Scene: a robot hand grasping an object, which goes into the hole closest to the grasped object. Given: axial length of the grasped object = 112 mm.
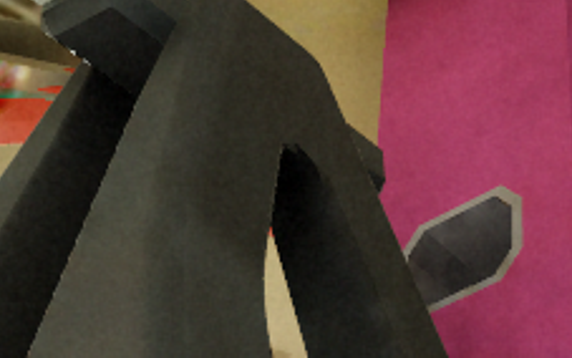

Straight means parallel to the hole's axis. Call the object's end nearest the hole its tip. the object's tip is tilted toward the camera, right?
no
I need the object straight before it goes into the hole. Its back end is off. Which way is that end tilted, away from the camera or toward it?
Toward the camera.
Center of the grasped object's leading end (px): (352, 190)
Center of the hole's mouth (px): (458, 251)
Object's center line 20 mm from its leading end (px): (214, 88)
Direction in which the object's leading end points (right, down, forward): [0.65, 0.54, 0.54]
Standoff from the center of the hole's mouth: 13.3 mm
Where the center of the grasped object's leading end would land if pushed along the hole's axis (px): (445, 270)
